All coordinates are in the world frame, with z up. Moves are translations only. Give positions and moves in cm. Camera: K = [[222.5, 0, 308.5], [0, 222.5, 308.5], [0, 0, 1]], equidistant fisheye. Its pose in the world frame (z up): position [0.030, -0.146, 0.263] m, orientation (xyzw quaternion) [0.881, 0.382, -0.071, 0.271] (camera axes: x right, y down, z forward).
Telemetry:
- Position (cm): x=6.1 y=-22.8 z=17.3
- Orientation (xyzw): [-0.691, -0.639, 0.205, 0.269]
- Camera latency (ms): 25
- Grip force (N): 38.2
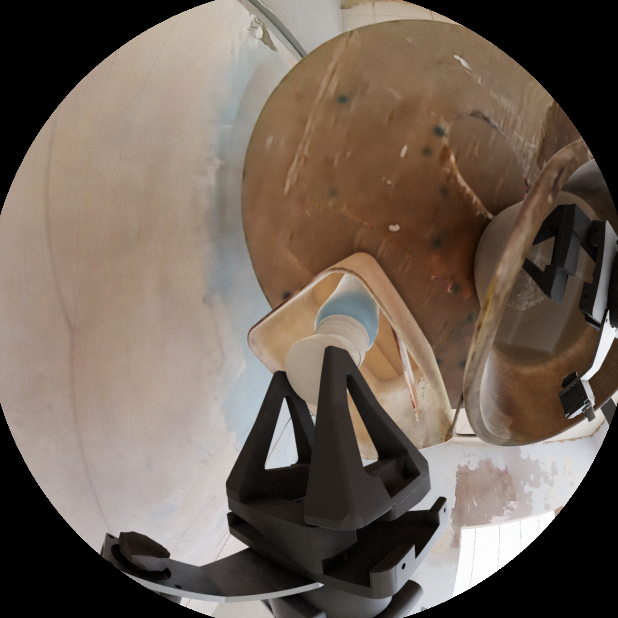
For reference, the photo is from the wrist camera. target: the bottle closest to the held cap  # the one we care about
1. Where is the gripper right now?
x=6.1 y=-22.8 z=17.3
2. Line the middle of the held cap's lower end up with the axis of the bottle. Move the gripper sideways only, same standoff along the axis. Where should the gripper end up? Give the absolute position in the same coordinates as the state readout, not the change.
x=6.2 y=-22.5 z=17.3
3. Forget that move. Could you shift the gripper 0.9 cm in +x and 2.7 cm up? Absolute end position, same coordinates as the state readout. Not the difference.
x=7.0 y=-22.8 z=20.0
